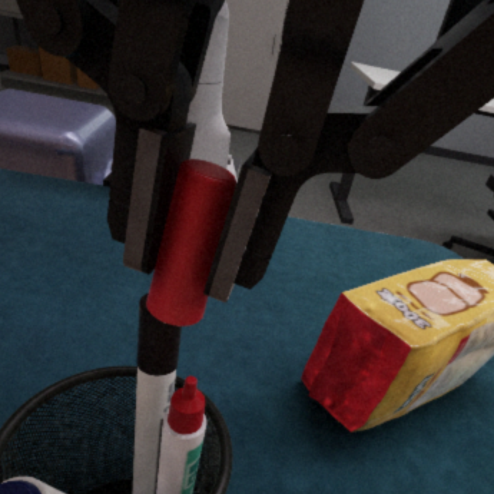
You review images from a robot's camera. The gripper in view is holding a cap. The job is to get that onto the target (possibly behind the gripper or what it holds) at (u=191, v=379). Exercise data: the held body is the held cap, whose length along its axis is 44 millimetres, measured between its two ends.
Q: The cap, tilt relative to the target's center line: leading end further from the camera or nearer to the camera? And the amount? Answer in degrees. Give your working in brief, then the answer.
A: Leading end at (175, 308)
30 mm back along its center line: (197, 219)
If it were straight, that would be at (180, 218)
The difference has a component of 2.3 px further from the camera
At about 1.7 px/mm, that's 2.3 / 1.7 = 1.4 mm
Its tail end leans asin(1.4 / 30) = 3° that way, so its leading end points nearer to the camera
=> 3 deg nearer

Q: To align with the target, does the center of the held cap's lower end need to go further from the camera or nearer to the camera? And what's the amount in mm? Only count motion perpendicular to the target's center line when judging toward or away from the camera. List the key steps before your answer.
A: Leading end at (175, 308), target at (191, 379)
Gap along the axis ≈ 27.6 mm
Pushed straight on, it lands at (172, 370)
Its miss has a component of 8.2 px further from the camera
Scale that way ≈ 2.12 px/mm
Offset = 8.2 / 2.12 = 3.9 mm
=> 3.9 mm nearer

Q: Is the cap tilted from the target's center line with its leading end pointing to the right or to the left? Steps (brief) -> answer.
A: Leading end at (175, 308)
30 mm back along its center line: (197, 219)
If it were straight, that would be at (180, 218)
The difference has a component of 17.3 px to the right
At about 3.85 px/mm, that's 17.3 / 3.85 = 4.5 mm
Its tail end leans asin(4.5 / 30) = 9° that way, so its leading end points to the left
=> Left

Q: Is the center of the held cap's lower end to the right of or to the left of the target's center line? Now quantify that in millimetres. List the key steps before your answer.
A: Leading end at (175, 308), target at (191, 379)
Gap along the axis ≈ 27.6 mm
Pushed straight on, it lands at (172, 370)
Its miss has a component of 19.4 px to the left
Scale that way ≈ 2.93 px/mm
Offset = 19.4 / 2.93 = 6.6 mm
=> 6.6 mm left

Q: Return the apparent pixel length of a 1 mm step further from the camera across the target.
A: 2.2

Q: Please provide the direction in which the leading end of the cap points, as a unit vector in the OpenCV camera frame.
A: [-0.31, 0.77, 0.56]
